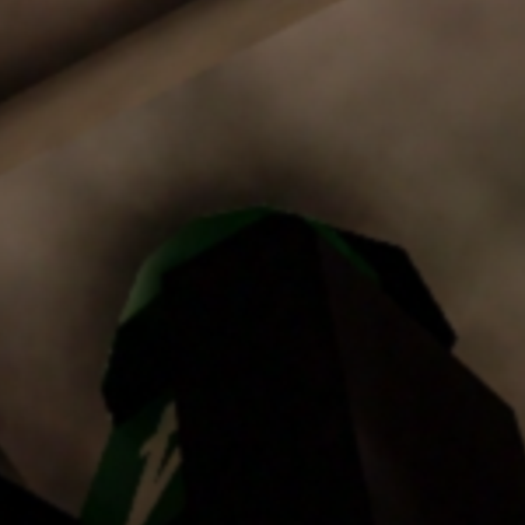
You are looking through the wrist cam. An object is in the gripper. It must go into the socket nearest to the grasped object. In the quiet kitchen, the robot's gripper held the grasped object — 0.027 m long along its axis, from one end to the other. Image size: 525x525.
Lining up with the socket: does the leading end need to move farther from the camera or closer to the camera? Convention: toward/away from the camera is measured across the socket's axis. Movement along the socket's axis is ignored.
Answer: farther
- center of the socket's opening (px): (312, 341)
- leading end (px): (264, 306)
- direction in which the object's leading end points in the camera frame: [0.13, -0.42, 0.90]
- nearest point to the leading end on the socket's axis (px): (306, 369)
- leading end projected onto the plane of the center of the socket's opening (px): (272, 280)
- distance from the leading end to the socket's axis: 5 mm
